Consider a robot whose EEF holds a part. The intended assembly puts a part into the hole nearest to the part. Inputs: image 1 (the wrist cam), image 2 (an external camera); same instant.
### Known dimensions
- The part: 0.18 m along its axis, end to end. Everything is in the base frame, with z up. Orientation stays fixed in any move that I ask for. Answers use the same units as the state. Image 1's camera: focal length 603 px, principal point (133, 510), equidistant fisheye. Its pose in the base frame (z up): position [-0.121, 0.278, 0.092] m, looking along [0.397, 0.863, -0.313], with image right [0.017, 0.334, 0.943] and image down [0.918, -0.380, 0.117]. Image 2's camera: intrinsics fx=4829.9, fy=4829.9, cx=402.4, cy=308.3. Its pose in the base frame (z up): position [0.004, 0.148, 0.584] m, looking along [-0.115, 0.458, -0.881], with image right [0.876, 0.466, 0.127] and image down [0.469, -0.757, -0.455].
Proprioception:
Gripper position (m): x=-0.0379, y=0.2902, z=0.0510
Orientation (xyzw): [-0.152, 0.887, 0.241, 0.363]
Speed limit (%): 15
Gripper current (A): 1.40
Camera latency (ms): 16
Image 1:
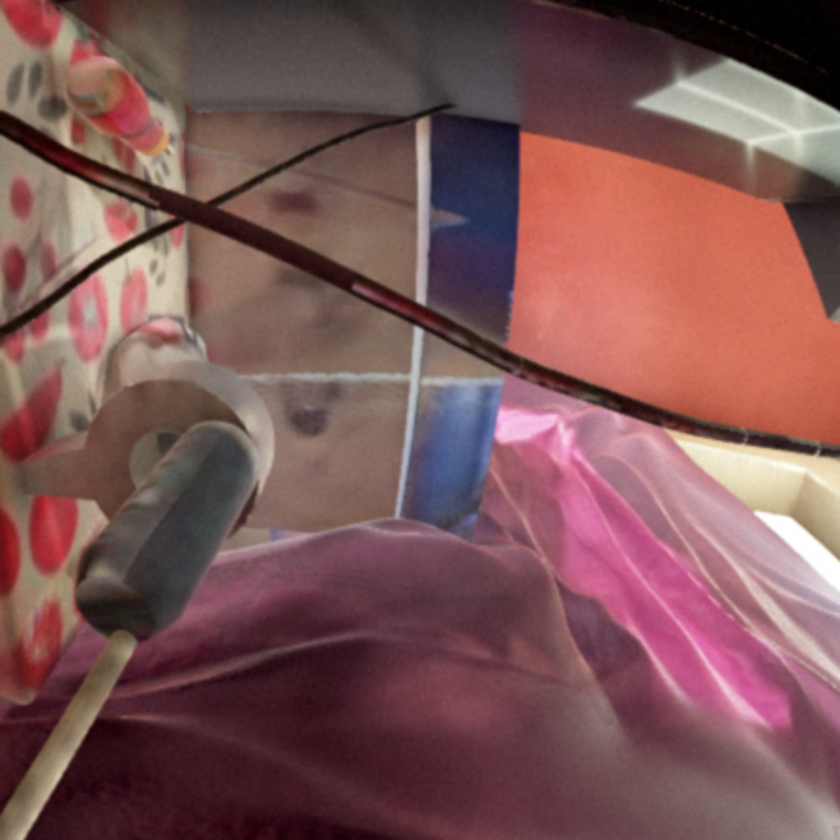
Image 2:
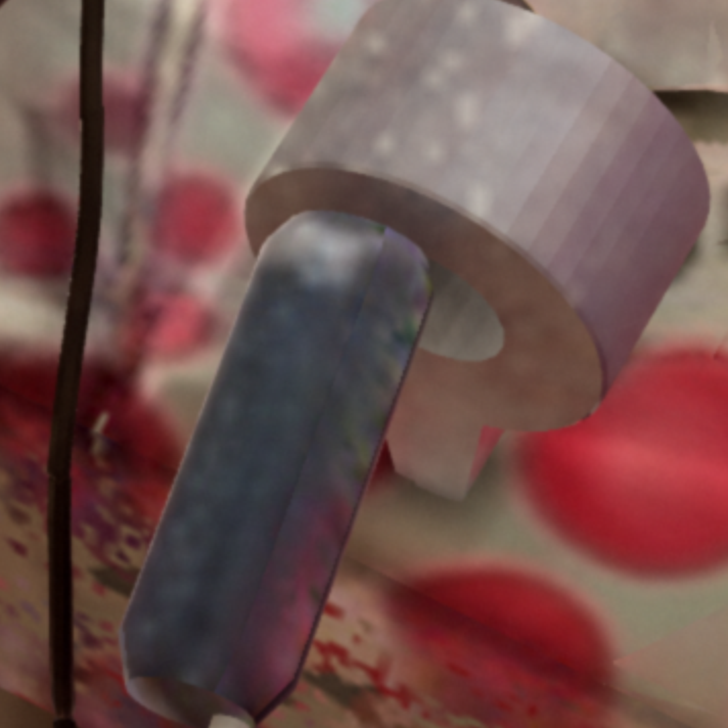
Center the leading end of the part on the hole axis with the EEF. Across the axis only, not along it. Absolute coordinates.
x=-0.0295, y=0.2902, z=0.0343
